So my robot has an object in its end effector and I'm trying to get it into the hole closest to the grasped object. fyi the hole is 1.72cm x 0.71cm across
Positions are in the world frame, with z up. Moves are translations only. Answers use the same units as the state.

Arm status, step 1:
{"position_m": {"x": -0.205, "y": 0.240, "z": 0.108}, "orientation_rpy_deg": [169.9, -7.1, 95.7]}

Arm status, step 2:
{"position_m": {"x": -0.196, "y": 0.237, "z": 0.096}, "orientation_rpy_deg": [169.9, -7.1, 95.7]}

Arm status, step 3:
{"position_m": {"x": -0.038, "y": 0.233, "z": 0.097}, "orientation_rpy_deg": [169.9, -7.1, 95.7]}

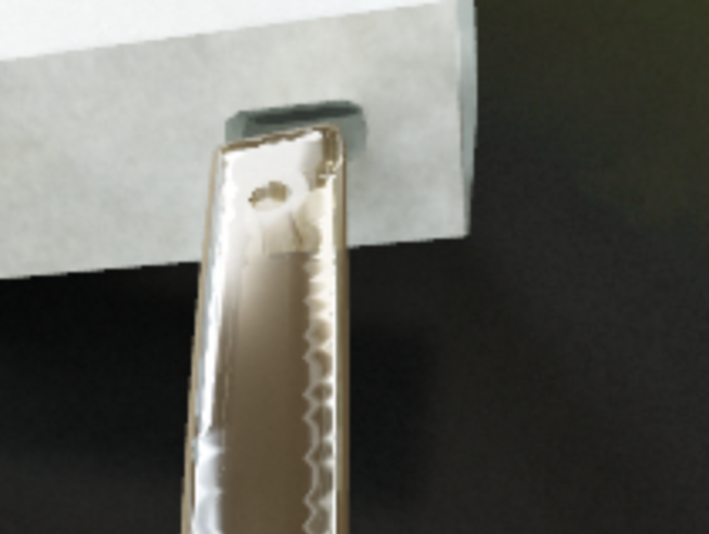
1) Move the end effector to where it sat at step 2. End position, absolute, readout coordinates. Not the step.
{"x": -0.196, "y": 0.237, "z": 0.096}
